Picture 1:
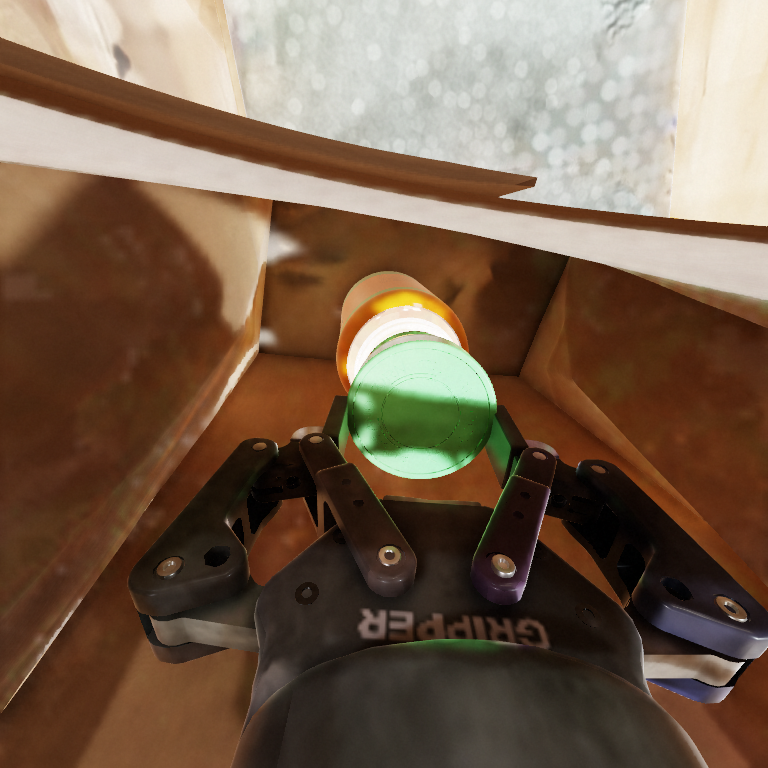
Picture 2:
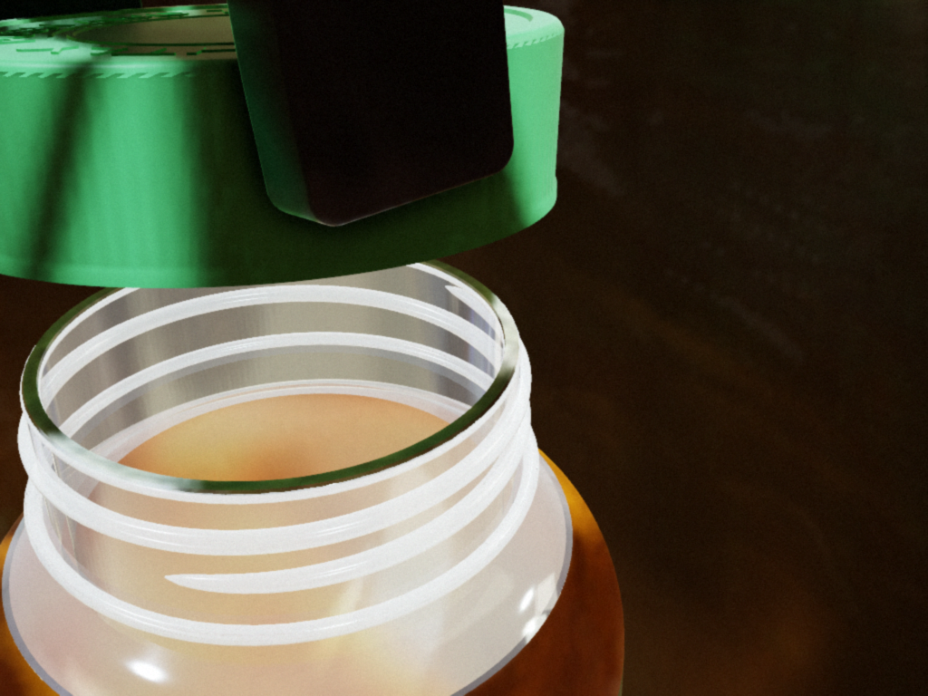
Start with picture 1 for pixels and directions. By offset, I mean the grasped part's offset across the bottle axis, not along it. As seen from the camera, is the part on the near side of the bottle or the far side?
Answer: far
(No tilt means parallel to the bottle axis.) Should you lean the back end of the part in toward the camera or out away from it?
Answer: away
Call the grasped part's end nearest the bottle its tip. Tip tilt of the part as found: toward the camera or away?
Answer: As found, the tip is tilted 7° away from the camera.
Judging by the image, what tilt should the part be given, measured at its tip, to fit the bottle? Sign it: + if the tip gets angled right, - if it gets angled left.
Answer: -4°
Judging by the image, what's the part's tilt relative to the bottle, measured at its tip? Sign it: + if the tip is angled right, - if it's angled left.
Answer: 4°
